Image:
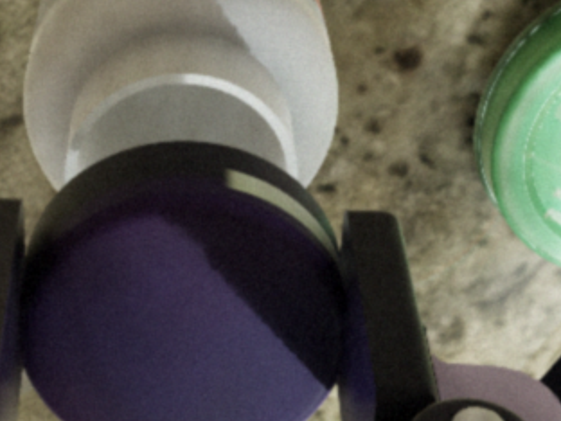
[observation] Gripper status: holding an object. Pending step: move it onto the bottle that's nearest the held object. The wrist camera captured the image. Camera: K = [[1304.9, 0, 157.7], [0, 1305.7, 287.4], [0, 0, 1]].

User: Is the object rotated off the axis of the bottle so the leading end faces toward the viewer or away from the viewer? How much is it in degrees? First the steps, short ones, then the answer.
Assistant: If it were straight, the object would be seen about 34° from end-on
It's seen about 34° from end-on
Its rear end leans 34 - 34 = 0°
Answer: 0°
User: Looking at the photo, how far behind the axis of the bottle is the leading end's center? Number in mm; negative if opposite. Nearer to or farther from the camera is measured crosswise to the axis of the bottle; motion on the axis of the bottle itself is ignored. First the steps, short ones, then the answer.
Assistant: Leading end at [182, 277], bottle at [181, 180]
Gap along the axis ≈ 28.4 mm
Pushed straight on, it lands at [181, 168]
Its miss has a component of 12.0 px toward the viewer
Scale that way ≈ 6.0 px/mm
Offset = 12.0 / 6.0 = 2.0 mm
Answer: -2.0
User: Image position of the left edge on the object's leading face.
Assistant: [25, 279]
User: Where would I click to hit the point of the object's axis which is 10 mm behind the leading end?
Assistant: [183, 324]
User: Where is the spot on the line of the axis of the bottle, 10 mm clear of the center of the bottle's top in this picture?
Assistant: [181, 216]
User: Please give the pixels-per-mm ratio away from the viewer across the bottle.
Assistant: 6.0
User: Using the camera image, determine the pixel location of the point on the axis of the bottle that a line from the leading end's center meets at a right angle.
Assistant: [182, 290]
